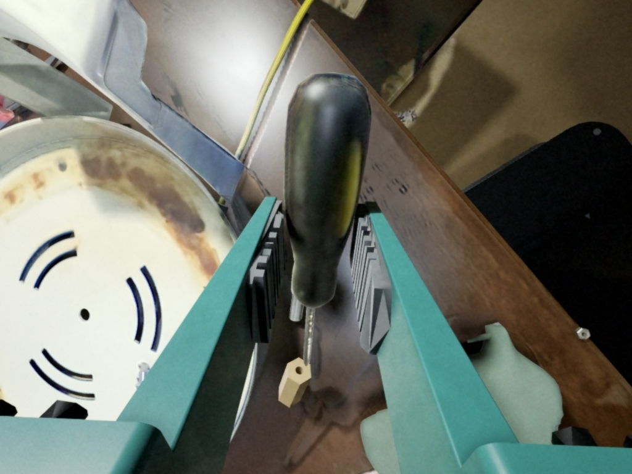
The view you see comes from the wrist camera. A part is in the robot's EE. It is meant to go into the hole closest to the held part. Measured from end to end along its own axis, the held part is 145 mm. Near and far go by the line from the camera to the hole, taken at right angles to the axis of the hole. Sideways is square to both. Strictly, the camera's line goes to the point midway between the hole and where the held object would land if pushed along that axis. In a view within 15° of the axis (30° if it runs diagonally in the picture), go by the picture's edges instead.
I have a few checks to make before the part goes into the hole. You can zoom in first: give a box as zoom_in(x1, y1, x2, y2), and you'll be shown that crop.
zoom_in(250, 320, 350, 420)
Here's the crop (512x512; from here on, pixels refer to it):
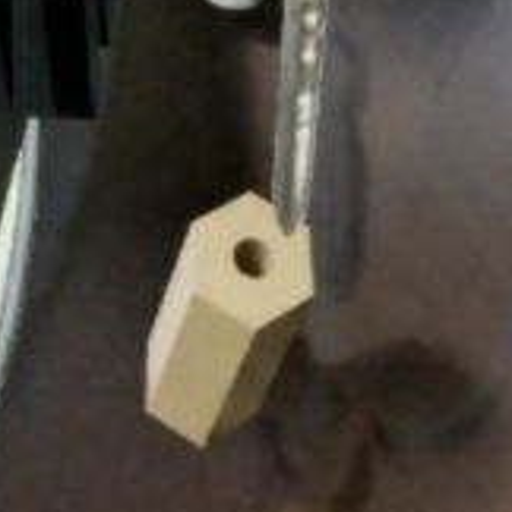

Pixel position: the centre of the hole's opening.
(252, 258)

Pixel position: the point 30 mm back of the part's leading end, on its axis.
(305, 67)

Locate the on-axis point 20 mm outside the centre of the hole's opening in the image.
(290, 168)

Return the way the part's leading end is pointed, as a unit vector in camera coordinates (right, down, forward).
[-0.08, 0.84, 0.54]

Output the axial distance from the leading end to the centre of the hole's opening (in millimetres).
11 mm

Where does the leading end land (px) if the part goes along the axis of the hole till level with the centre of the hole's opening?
(266, 280)

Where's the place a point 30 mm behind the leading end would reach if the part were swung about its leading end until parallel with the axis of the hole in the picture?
(354, 82)

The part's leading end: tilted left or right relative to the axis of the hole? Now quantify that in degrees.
Right, 10°

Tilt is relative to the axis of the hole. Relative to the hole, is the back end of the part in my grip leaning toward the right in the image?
No

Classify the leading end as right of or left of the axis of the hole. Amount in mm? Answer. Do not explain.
Right, 3 mm

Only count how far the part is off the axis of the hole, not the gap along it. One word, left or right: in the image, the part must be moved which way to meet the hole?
left

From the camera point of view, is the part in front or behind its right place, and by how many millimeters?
In front, 2 mm

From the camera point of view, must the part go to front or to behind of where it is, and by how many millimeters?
To behind, 2 mm
